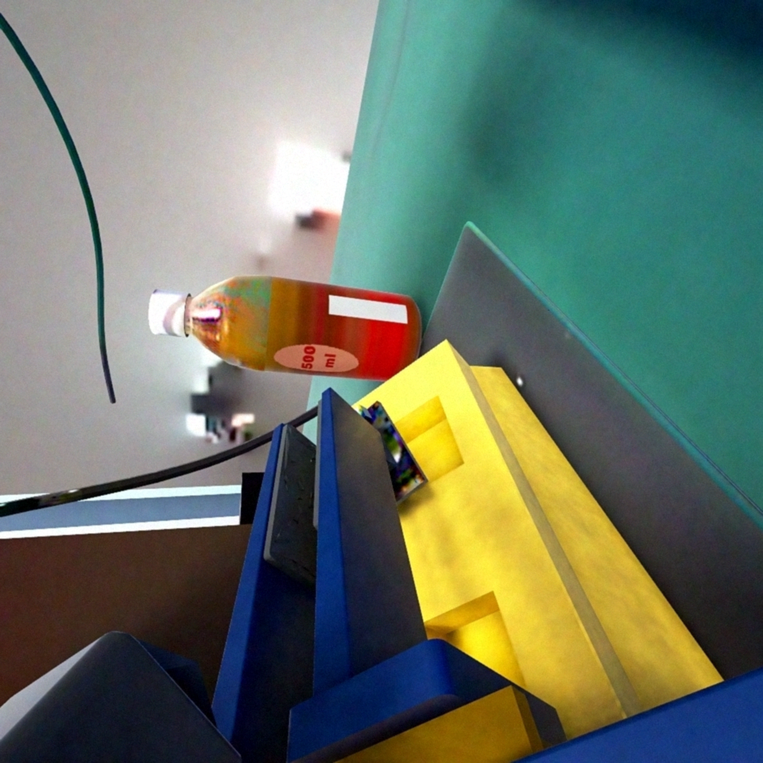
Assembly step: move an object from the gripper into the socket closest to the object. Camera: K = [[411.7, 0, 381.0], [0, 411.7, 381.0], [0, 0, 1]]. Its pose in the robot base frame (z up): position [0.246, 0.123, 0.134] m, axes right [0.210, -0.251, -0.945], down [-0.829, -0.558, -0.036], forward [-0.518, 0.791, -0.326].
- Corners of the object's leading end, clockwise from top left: (314, 459), (380, 402), (428, 481), (349, 542)

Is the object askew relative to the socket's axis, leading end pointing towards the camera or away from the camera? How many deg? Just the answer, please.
Away, 17°
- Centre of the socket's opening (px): (412, 449)
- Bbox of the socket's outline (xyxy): [371, 394, 464, 510]

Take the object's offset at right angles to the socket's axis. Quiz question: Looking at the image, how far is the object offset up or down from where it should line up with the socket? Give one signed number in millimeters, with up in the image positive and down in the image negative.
-17.1 mm
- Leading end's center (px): (366, 469)
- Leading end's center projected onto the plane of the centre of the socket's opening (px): (393, 487)

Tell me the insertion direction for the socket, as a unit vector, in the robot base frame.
[-0.62, 0.00, -0.79]

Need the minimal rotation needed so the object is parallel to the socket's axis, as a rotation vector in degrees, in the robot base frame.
[-14, 0, 11]
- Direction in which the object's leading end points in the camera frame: [0.51, 0.33, 0.79]

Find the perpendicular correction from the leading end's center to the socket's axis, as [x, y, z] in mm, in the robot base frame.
[11.1, 10.3, -8.7]

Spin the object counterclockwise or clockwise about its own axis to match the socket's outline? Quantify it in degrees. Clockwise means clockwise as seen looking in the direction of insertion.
Clockwise, 8°

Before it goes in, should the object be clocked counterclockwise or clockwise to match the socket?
clockwise
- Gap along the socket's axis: 17.7 mm
